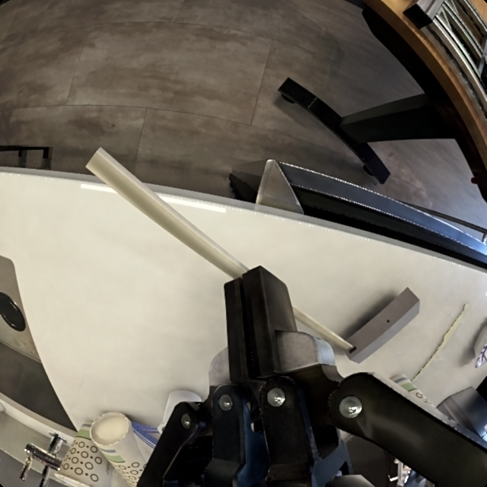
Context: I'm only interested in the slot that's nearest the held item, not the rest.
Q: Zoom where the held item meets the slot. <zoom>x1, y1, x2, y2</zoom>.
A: <zoom>300, 300, 400, 400</zoom>
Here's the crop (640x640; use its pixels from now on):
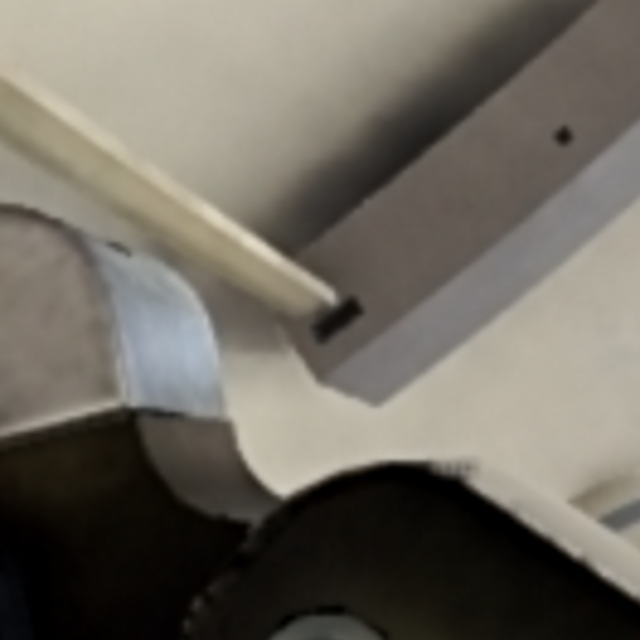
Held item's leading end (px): x=313, y=304
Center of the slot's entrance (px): x=336, y=320
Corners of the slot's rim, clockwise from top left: x=308, y=328, x=353, y=294, x=365, y=312, x=320, y=345
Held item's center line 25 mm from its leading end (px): x=268, y=273
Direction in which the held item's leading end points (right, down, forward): [0.60, 0.52, 0.61]
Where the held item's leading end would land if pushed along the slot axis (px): x=316, y=306
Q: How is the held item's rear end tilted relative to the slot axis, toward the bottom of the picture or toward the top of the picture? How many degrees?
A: 0 deg
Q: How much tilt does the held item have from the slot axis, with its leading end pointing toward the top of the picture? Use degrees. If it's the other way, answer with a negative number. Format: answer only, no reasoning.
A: 0
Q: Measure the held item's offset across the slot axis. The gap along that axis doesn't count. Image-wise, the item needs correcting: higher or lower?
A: Lower
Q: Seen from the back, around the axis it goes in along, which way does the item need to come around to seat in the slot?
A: Counterclockwise
